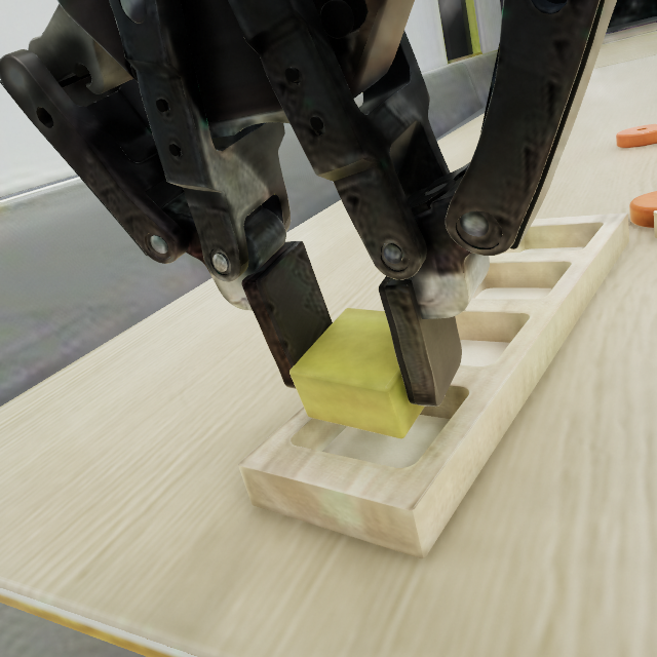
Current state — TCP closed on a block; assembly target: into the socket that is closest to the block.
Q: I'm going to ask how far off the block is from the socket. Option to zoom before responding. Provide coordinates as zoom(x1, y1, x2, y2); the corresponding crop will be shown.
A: zoom(240, 220, 550, 530)
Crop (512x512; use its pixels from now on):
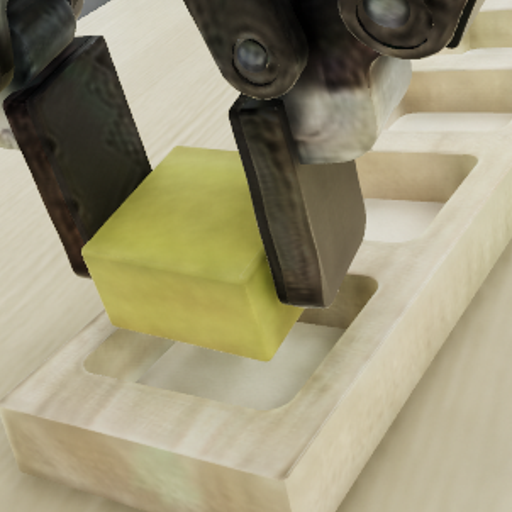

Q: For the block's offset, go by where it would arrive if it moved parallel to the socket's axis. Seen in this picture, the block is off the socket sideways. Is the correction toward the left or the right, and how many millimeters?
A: Toward the left, 1.4 mm

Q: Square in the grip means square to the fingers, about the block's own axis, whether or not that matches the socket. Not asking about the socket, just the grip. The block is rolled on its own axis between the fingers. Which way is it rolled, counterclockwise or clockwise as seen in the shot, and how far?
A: Clockwise, 5°

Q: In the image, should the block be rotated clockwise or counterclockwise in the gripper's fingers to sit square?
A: counterclockwise

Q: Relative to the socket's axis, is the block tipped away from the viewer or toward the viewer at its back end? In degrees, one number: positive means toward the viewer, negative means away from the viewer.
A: 10

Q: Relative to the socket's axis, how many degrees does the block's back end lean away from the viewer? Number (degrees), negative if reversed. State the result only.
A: -10

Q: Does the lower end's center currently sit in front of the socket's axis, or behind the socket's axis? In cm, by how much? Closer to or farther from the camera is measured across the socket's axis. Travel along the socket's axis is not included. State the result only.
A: 0.37 cm behind

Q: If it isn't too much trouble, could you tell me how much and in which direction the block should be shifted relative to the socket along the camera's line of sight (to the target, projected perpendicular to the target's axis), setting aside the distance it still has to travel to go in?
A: 3.7 mm toward the camera

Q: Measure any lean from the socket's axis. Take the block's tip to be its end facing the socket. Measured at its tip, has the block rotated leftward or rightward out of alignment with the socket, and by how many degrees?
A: Rightward, 4°

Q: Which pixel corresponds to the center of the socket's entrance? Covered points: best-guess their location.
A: (232, 322)

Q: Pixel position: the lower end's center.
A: (231, 284)

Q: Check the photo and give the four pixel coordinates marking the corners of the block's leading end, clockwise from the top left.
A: (199, 218), (352, 240), (270, 366), (109, 328)

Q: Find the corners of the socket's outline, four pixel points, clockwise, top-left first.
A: (72, 368), (197, 256), (389, 277), (279, 414)

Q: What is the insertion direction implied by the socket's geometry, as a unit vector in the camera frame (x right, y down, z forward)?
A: [0.24, 0.90, 0.36]

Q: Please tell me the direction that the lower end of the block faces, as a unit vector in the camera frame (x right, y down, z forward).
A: [0.29, 0.81, 0.52]

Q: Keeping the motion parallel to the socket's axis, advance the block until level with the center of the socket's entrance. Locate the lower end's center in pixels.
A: (237, 310)

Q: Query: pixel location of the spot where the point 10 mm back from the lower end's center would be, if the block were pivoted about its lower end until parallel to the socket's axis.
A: (218, 232)

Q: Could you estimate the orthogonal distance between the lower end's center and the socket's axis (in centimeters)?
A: 0.40
